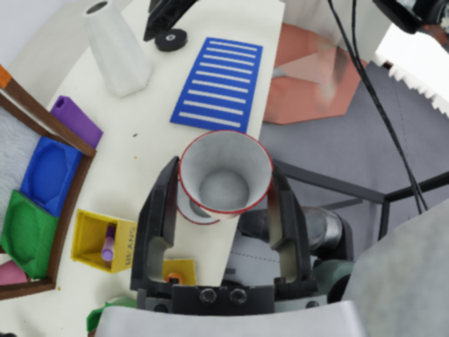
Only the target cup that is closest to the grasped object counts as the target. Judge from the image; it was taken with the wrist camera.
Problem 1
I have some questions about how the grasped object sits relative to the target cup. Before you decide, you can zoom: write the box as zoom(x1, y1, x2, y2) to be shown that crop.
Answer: zoom(160, 120, 330, 290)
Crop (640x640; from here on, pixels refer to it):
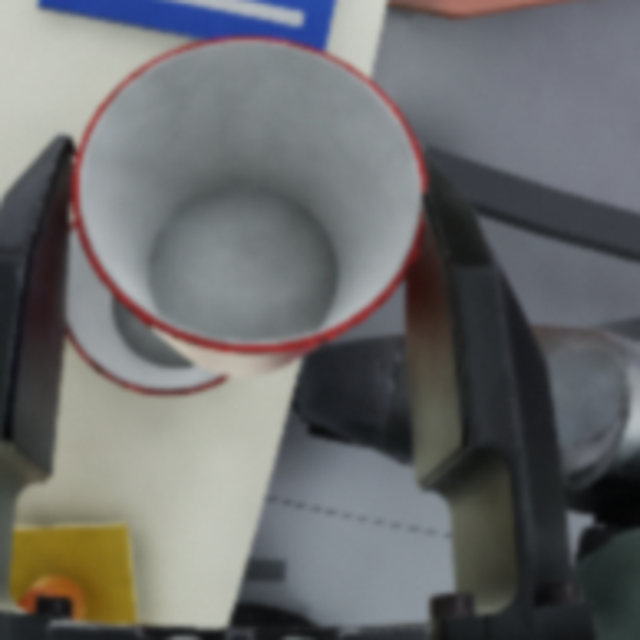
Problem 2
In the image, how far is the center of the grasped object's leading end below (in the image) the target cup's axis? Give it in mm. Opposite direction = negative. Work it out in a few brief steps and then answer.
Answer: Leading end at x=241, y=294, target cup at x=167, y=278
Gap along the axis ≈ 18.5 mm
Pushed straight in, it lands at x=239, y=308
Its miss has a component of 28.5 px toward the bottom of the picture
Scale that way ≈ 4.29 px/mm
Offset = 28.5 / 4.29 = 6.6 mm
Answer: 6.6
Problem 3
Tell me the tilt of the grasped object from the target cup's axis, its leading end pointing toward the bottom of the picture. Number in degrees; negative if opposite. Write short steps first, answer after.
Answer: Leading end at x=241, y=294
50 mm back along its center line: x=251, y=176
If it were straight, that would be at x=249, y=237
The difference has a component of 62.4 px toward the top of the picture
At about 6.61 px/mm, that's 62.4 / 6.61 = 9.4 mm
Its back end leans asin(9.4 / 50) = 11° that way, so its leading end points toward the bottom of the picture
Answer: 11
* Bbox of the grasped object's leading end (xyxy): [155, 217, 327, 378]
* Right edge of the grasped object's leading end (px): x=327, y=294
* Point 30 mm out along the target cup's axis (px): x=157, y=250
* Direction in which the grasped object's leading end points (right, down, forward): [-0.03, 0.48, 0.88]
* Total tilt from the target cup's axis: 11°
